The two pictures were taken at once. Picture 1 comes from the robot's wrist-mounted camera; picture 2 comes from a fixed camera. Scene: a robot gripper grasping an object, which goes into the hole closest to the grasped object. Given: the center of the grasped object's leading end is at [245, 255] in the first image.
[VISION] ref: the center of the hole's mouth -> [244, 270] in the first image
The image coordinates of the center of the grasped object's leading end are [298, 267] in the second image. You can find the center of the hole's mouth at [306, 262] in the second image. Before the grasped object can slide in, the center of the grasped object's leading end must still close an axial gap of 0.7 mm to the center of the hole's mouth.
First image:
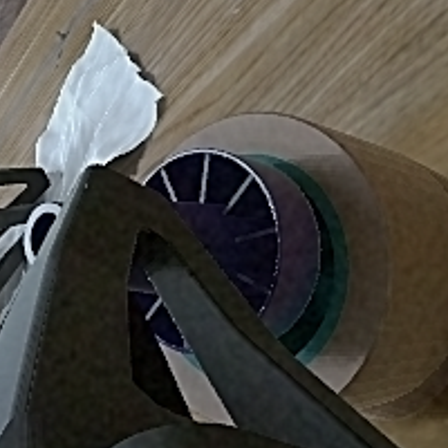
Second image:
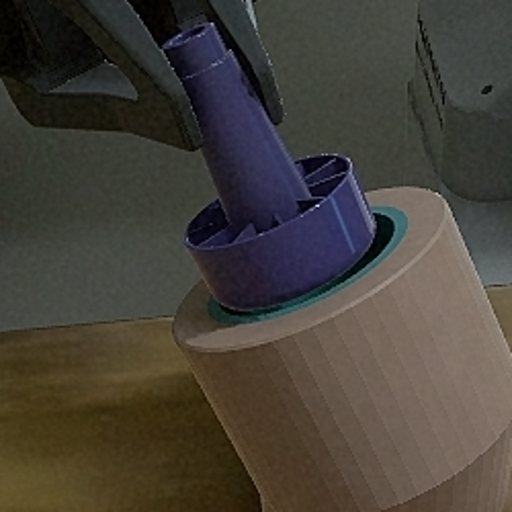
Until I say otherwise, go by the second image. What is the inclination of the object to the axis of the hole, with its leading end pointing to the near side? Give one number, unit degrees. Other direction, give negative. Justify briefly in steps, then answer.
If it were straight, the object would be seen about 70° from end-on
It's seen about 69° from end-on
Its rear end leans 70 - 69 = 1° to the near side, so its leading end points to the far side
=> -1

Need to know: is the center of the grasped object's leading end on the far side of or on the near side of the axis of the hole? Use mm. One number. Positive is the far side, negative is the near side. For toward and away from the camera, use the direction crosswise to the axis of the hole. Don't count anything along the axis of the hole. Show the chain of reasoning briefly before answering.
The second image: leading end at [298, 267], hole at [306, 262]
The first image: leading end at [245, 255], hole at [244, 270]
Let g be the gap along the axis, d the offset away from the second image's camera, and s the offset to the right in the second image
s ≈ -1.8 mm
In the second image it looks -0.1 mm out along the axis: 0.94 g + 0.34 d = -0.1
In the first image it looks -2.8 mm across the axis (down is positive): 0.87 d + 0.49 s = -2.8
Solving: g = 0.7 mm, d = -2.2 mm
=> -2.2

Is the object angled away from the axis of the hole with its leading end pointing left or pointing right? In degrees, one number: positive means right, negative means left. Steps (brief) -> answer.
Leading end at [298, 267]
30 mm back along its center line: [234, 132]
If it were straight, that would be at [232, 132]
The difference has a component of 1.7 px right
At about 5.29 px/mm, that's 1.7 / 5.29 = 0.3 mm
Its rear end leans asin(0.3 / 30) = 1° that way, so its leading end points left
=> -1

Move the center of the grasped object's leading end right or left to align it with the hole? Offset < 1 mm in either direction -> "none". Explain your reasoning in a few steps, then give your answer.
Leading end at [298, 267], hole at [306, 262]
Gap along the axis ≈ 0.7 mm
Pushed straight in, it lands at [299, 270]
Its miss has a component of 8.9 px left
Scale that way ≈ 5.0 px/mm
Offset = 8.9 / 5.0 = 1.8 mm
=> right
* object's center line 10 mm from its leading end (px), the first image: [213, 252]
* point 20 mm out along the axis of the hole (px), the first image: [178, 267]
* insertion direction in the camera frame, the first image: [0.53, 0.02, 0.85]
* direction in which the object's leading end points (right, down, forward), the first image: [0.54, 0.03, 0.84]
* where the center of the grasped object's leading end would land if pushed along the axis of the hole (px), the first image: [246, 255]
